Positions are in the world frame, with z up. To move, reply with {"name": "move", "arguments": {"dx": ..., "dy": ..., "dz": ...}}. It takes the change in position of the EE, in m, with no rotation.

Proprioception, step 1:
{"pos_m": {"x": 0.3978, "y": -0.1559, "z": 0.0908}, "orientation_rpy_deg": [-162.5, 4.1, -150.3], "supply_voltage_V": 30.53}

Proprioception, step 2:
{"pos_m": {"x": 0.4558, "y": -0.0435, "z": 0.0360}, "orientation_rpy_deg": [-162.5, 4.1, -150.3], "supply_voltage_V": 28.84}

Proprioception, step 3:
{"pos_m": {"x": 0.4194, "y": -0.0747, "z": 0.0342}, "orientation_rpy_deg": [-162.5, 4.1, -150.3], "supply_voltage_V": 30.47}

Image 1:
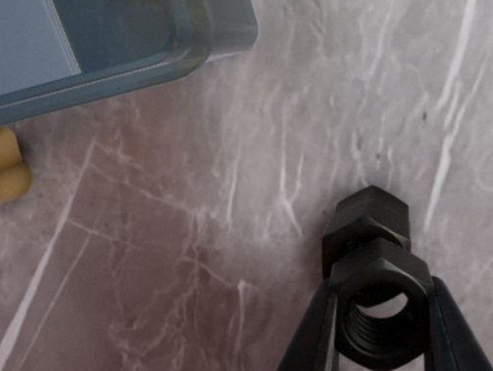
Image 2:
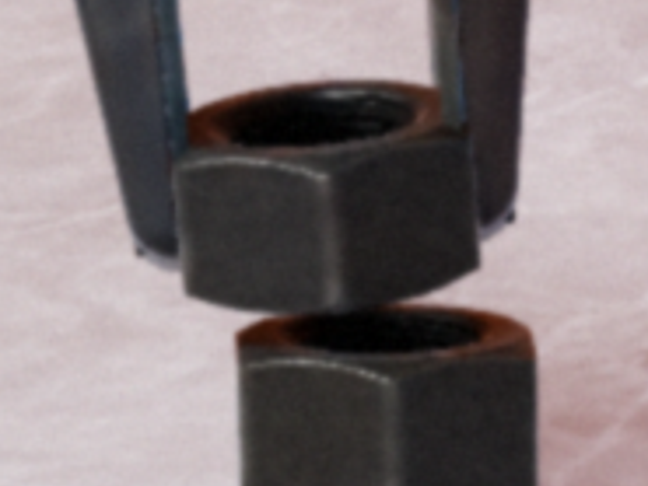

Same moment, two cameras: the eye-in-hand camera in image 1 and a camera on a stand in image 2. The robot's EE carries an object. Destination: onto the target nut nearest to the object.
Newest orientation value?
[-162.5, 4.1, -150.3]
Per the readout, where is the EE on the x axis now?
0.4194 m
